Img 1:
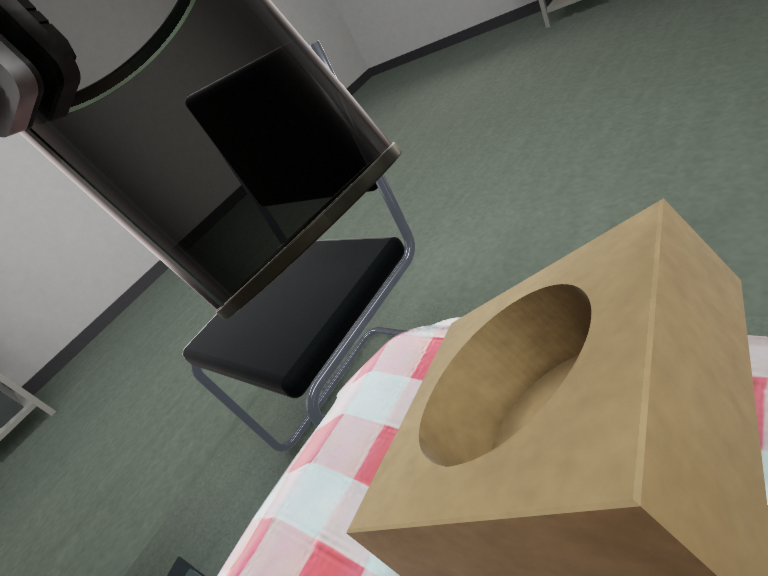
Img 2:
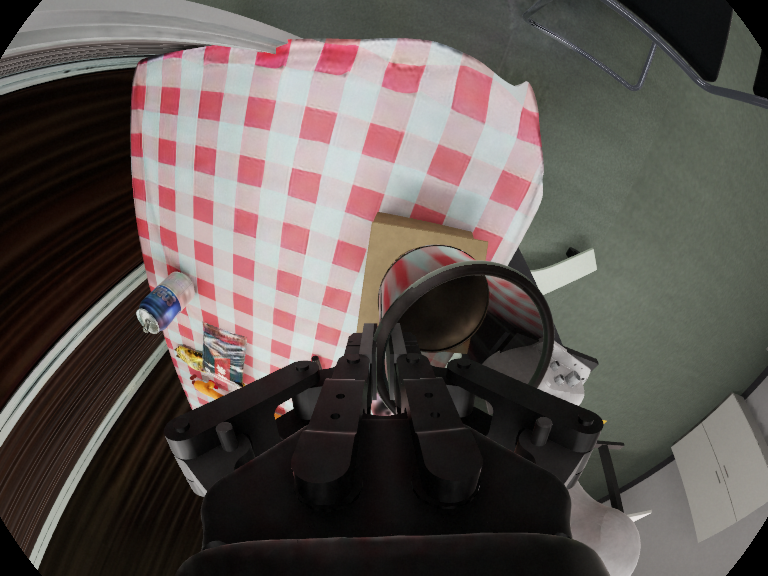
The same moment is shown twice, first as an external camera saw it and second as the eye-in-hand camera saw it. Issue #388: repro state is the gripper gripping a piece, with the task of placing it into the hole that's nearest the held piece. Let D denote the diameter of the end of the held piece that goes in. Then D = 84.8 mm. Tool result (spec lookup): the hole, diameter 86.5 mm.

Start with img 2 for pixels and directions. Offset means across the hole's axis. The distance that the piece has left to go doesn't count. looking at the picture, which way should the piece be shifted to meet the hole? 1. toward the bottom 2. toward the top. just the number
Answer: 1

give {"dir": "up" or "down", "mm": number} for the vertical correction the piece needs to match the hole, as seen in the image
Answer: {"dir": "down", "mm": 5}

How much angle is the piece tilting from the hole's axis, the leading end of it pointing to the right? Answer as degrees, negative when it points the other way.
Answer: 1.0

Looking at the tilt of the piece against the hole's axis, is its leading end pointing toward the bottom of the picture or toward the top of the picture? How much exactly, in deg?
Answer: up, 6.5 degrees

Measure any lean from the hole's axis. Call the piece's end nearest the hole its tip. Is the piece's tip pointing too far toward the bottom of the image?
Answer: No

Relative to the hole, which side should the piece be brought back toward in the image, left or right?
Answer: Right

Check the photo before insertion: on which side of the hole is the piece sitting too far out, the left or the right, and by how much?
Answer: The left, 8 mm
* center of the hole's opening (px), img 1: (495, 368)
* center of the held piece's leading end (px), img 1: (313, 234)
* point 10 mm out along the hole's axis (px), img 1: (477, 351)
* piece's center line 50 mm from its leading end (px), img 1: (206, 123)
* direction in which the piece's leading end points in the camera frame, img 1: [0.67, 0.71, 0.22]
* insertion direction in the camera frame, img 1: [0.74, 0.66, 0.14]
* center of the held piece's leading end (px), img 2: (434, 299)
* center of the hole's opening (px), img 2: (425, 288)
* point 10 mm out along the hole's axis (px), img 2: (427, 290)
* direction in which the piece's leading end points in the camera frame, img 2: [-0.02, -0.26, 0.97]
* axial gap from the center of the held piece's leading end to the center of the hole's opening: 0.085 m
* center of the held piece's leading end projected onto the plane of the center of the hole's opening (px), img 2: (417, 284)
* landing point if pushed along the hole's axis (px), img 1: (483, 387)
